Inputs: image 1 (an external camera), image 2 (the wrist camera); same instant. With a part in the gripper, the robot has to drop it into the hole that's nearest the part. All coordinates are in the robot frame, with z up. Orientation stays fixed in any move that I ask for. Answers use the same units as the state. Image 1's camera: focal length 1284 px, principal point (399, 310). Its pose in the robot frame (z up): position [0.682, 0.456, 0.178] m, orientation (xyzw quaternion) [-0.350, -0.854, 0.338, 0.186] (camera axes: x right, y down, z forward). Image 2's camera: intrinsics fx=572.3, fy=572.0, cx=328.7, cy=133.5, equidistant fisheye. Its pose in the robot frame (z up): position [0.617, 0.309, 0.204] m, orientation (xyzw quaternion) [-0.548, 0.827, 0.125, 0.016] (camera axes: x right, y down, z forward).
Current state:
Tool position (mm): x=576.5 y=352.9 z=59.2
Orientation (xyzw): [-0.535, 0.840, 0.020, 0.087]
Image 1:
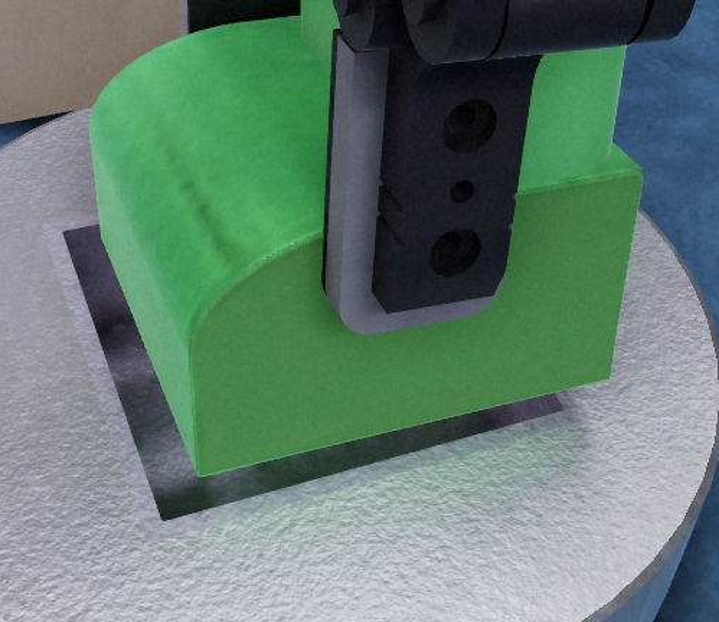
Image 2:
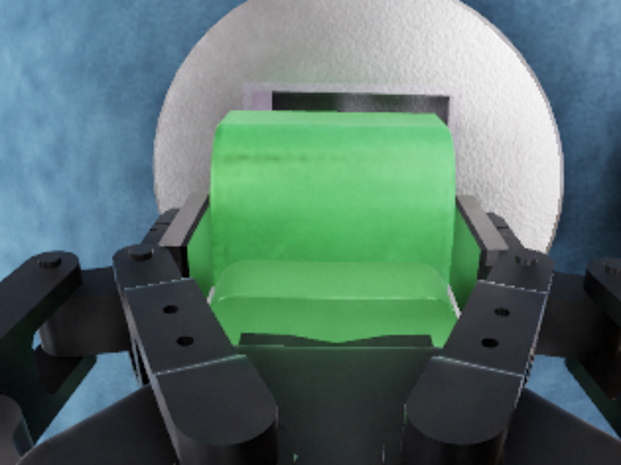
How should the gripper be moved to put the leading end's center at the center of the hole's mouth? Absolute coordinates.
x=578.5 y=346.6 z=53.4
